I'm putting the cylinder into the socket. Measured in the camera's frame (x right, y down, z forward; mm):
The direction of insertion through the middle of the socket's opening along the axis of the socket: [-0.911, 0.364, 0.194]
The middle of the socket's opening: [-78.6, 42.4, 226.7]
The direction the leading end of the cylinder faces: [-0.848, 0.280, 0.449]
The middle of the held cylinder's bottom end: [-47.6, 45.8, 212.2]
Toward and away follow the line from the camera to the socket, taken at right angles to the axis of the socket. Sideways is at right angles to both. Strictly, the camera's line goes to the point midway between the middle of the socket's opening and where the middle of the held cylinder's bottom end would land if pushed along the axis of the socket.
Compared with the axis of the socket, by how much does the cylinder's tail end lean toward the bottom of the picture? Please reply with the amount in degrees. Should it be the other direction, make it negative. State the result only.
+4
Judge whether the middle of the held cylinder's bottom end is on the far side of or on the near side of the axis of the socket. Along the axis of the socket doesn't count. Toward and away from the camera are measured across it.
near side
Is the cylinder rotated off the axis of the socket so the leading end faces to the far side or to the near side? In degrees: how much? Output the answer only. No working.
far side, 15°
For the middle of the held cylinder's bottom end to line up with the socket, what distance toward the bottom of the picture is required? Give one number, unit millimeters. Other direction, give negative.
-15.5
